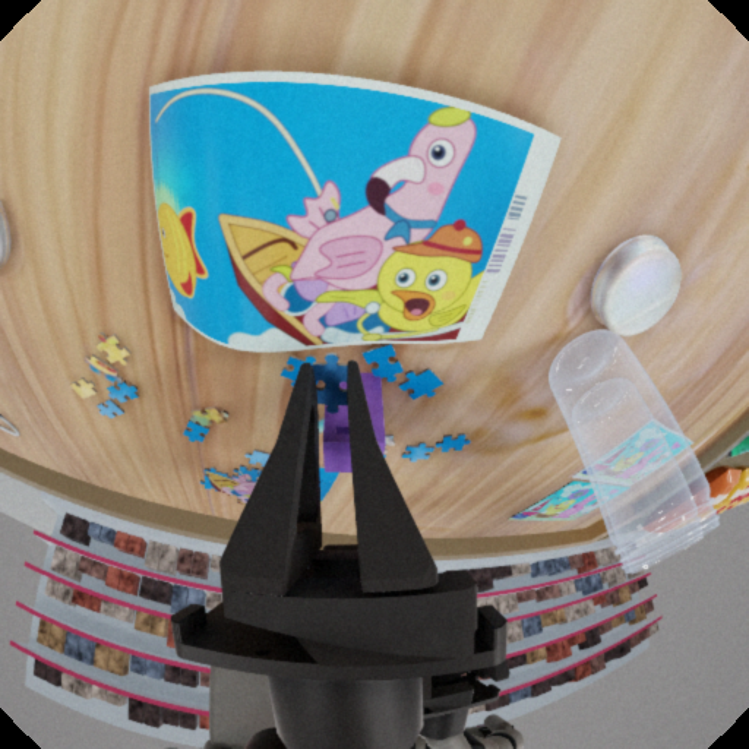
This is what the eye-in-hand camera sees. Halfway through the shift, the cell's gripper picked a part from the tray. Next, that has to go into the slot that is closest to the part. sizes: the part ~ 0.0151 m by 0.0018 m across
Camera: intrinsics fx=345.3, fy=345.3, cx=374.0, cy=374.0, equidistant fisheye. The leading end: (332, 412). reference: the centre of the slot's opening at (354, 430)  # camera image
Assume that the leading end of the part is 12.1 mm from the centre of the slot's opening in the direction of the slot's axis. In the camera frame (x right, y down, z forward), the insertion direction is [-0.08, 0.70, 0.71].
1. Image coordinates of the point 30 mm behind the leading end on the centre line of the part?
(332, 353)

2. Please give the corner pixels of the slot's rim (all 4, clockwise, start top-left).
(335, 426), (373, 427), (373, 434), (335, 433)

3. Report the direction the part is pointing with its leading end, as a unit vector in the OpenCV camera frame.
[-0.07, 0.80, 0.60]

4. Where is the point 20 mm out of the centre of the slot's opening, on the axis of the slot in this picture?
(356, 402)

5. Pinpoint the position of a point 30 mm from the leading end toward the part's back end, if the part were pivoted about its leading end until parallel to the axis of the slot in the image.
(332, 361)

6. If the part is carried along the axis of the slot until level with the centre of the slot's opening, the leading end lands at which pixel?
(333, 428)

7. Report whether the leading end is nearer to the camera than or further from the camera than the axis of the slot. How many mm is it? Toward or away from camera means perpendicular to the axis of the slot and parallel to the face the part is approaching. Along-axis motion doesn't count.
Further, 1 mm

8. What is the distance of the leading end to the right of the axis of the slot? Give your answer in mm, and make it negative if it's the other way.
-10

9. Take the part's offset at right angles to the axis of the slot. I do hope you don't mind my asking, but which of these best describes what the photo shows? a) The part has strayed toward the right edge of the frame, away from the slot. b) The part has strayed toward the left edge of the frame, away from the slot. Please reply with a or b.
b

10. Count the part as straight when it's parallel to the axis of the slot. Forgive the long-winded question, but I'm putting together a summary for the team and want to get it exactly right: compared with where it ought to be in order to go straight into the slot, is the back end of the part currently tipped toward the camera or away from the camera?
Away

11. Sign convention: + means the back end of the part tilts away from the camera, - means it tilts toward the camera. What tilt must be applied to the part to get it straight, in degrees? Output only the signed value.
-8.5

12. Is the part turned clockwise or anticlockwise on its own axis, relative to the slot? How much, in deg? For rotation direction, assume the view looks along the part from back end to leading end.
Clockwise, 2.6°

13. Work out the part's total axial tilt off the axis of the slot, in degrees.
8.6°
